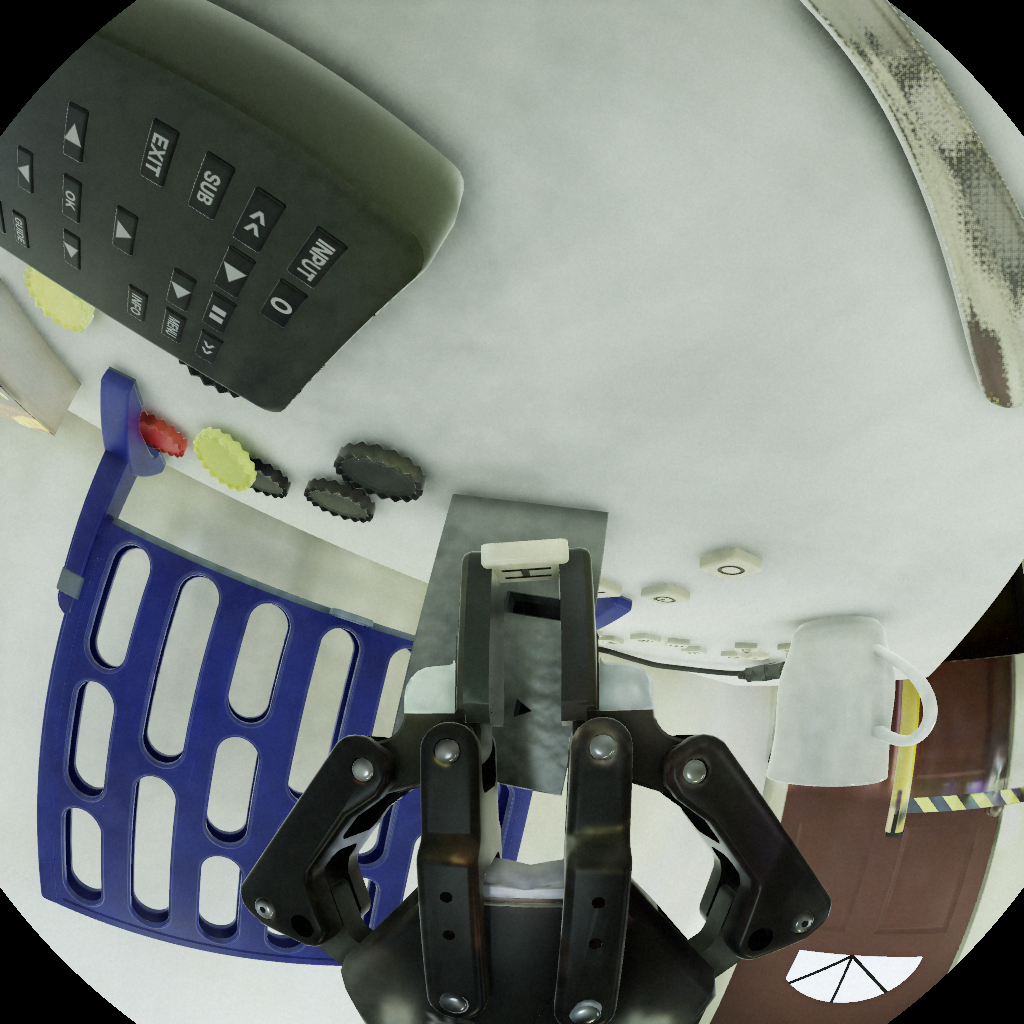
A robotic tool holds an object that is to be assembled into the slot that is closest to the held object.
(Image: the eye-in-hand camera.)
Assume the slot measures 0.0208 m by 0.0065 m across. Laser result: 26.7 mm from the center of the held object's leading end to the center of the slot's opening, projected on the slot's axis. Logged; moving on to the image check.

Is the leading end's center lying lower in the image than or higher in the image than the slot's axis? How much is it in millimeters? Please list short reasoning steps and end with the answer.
Leading end at (529, 572), slot at (540, 606)
Gap along the axis ≈ 26.7 mm
Pushed straight in, it lands at (538, 597)
Its miss has a component of 9.6 px toward the top of the picture
Scale that way ≈ 3.09 px/mm
Offset = 9.6 / 3.09 = 3.1 mm
Final answer: Higher, 3.1 mm
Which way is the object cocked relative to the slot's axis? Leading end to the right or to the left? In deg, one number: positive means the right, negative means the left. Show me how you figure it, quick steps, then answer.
Leading end at (529, 572)
10 mm back along its center line: (526, 562)
If it were straight, that would be at (524, 560)
The difference has a component of 1.8 px to the right
At about 4.23 px/mm, that's 1.8 / 4.23 = 0.4 mm
Its back end leans asin(0.4 / 10) = 2° that way, so its leading end points to the left
Final answer: -2
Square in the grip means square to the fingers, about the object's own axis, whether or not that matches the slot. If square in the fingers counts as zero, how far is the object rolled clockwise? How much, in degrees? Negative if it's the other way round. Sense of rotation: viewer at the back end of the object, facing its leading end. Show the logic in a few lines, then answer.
Across its leading end, its midline runs from (492, 574) to (566, 570)
Square in the fingers, that would run from (492, 573) to (566, 571)
So it's rolled about 2° anticlockwise
Final answer: -2
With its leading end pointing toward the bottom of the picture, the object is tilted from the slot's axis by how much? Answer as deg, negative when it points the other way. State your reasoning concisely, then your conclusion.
Leading end at (529, 572)
10 mm back along its center line: (526, 562)
If it were straight, that would be at (524, 560)
The difference has a component of 2.4 px toward the bottom of the picture
At about 4.02 px/mm, that's 2.4 / 4.02 = 0.6 mm
Its back end leans asin(0.6 / 10) = 3° that way, so its leading end points toward the top of the picture
Final answer: -3
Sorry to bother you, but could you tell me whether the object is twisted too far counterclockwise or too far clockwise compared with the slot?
Counterclockwise
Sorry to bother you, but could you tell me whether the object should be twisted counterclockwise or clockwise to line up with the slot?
Clockwise
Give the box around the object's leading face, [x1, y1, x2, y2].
[492, 560, 567, 584]
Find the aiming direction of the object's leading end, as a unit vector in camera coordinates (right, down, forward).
[0.10, 0.37, 0.93]
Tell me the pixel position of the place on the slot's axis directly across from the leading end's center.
(532, 584)
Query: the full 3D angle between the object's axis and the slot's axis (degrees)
4 degrees
